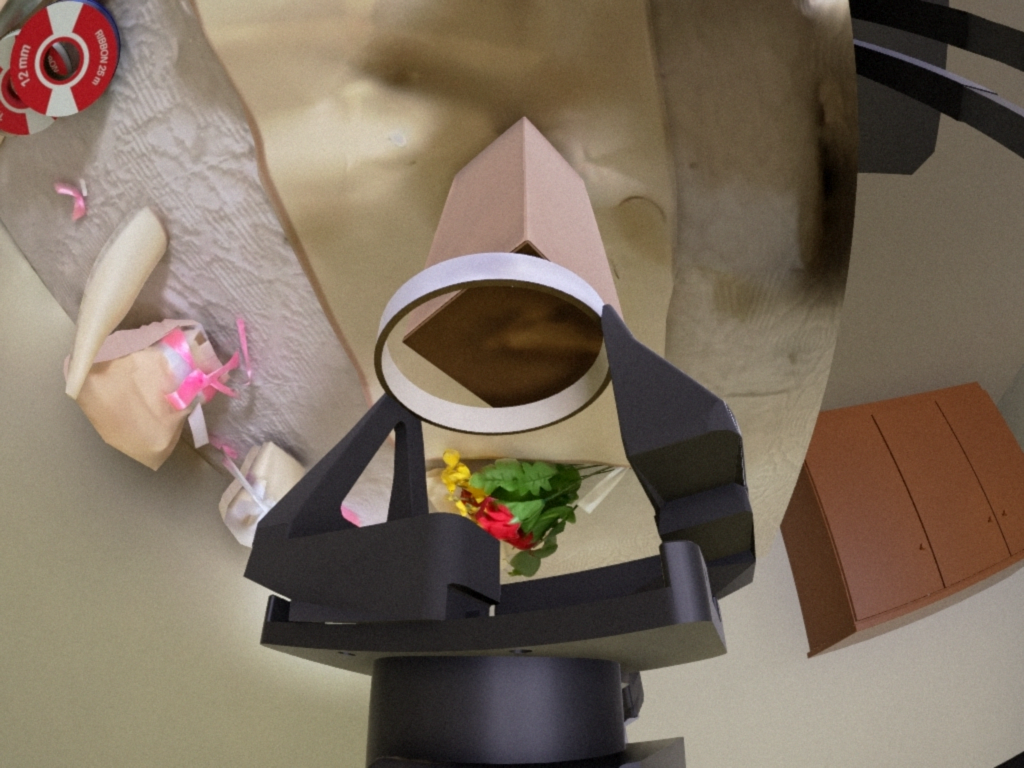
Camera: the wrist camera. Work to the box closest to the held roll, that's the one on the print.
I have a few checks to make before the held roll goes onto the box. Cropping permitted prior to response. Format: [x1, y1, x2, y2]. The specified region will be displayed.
[270, 100, 730, 560]
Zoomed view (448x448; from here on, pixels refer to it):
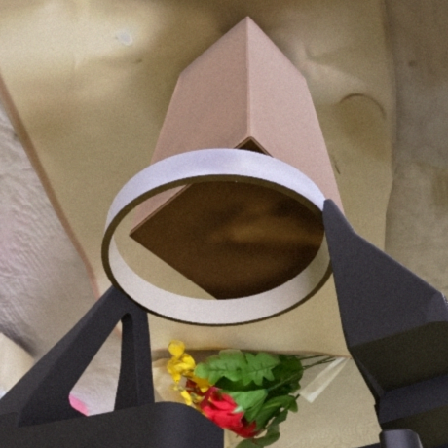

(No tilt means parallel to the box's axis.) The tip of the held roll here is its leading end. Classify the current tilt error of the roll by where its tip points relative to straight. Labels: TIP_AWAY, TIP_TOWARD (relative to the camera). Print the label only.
TIP_TOWARD

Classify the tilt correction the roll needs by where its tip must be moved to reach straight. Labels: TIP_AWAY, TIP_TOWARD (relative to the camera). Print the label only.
TIP_AWAY

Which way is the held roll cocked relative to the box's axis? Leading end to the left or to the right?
Left

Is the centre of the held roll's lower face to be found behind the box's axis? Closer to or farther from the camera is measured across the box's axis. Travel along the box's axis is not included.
No

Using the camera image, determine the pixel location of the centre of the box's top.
(241, 239)

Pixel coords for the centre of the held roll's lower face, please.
(219, 240)

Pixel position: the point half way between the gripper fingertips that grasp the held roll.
(224, 251)

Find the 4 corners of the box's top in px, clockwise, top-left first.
(127, 235), (251, 137), (353, 244), (234, 312)

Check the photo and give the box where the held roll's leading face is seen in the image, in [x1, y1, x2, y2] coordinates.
[106, 149, 331, 303]

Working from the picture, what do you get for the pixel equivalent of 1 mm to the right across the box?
2.6

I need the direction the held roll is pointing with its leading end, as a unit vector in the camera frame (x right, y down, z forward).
[-0.04, -0.80, 0.60]

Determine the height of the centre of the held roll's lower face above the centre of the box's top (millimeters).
9 mm

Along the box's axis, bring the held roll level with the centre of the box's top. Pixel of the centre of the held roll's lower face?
(220, 223)

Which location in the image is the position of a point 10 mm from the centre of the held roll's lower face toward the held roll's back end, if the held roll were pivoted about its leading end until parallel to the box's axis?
(218, 259)

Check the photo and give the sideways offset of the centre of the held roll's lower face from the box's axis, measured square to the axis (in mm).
11 mm
